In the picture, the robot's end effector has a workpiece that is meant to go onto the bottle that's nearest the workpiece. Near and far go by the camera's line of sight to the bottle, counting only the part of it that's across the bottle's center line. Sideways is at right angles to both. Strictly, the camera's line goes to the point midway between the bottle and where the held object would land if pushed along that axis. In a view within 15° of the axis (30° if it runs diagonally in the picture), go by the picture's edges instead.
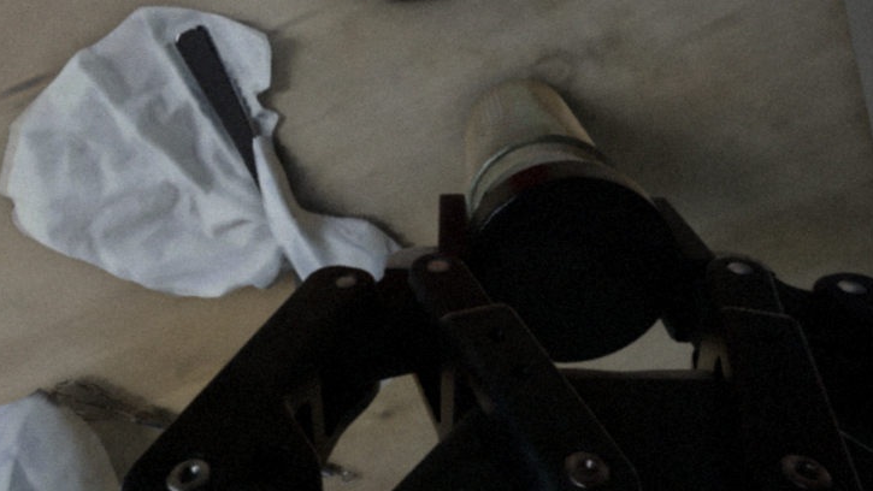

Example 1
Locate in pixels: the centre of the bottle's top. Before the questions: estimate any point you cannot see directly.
[550, 226]
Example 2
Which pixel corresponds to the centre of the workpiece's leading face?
[562, 253]
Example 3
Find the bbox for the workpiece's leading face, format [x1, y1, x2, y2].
[462, 159, 663, 336]
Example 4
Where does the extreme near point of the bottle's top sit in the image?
[527, 158]
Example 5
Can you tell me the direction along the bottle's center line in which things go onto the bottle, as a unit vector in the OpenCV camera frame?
[0.04, -0.35, 0.93]
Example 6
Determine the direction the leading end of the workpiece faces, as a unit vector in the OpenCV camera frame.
[0.03, -0.36, 0.93]
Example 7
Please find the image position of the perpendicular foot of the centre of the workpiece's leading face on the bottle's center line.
[567, 274]
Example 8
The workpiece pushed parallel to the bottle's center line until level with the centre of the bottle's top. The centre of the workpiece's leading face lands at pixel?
[546, 207]
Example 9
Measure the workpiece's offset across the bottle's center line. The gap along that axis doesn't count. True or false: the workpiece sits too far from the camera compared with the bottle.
False
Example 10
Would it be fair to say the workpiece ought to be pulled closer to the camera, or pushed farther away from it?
pushed
